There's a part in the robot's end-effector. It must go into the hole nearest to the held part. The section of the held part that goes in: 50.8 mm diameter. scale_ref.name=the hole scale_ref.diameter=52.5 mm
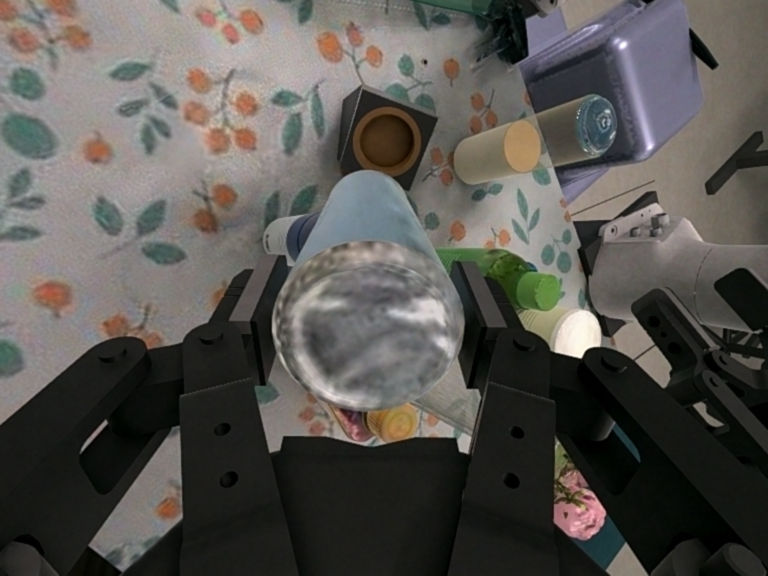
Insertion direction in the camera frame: [-0.04, -0.56, 0.83]
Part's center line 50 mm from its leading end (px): [368, 235]
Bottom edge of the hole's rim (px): [386, 171]
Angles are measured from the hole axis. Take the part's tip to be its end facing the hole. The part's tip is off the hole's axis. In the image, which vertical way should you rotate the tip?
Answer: Up
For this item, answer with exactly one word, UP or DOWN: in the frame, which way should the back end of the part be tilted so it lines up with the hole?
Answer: DOWN
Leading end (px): [368, 212]
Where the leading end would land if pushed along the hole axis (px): [367, 147]
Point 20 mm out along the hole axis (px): [388, 149]
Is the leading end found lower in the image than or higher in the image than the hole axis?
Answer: Lower
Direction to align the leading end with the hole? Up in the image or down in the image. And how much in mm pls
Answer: Up, 2.6 mm
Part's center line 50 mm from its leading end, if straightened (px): [368, 250]
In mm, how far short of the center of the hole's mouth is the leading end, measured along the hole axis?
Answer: Can't tell exactly when looking along the axis: about 134 to 175 mm. A look from the side would help.
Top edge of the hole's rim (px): [387, 113]
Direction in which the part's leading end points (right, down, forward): [-0.04, -0.41, 0.91]
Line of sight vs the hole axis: 14°
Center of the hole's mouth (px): [387, 143]
